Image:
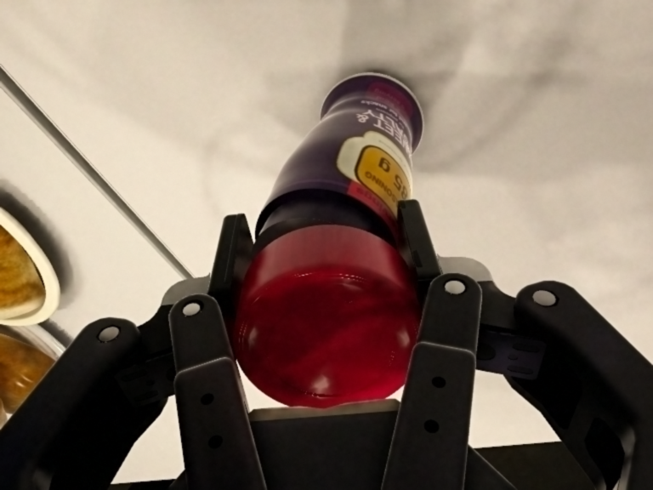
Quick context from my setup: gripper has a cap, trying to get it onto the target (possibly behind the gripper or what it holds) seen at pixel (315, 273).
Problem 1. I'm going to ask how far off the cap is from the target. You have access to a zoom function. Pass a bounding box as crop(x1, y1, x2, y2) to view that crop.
crop(120, 130, 470, 480)
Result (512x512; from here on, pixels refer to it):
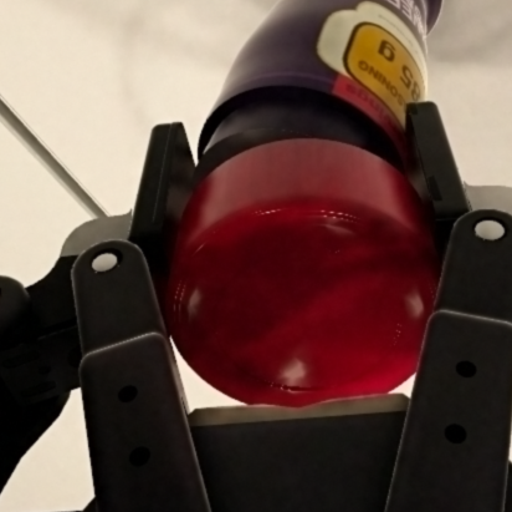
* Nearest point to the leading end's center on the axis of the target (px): (274, 242)
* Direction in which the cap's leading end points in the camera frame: [-0.01, -0.50, 0.86]
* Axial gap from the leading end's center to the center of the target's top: 9.6 mm

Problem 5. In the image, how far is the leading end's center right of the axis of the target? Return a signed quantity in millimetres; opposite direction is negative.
6.3
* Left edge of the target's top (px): (191, 177)
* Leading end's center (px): (305, 249)
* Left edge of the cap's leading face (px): (180, 221)
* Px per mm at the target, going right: 4.7

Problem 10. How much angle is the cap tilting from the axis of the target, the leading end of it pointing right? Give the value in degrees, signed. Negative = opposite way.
-11

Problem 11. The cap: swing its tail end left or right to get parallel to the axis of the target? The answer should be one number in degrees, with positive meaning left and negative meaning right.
11
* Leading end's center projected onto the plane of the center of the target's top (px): (315, 216)
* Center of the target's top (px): (285, 210)
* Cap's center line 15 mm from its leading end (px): (306, 299)

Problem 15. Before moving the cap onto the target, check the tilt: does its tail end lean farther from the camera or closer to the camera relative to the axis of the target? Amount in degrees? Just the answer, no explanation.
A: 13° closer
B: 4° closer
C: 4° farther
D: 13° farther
A
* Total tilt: 17°
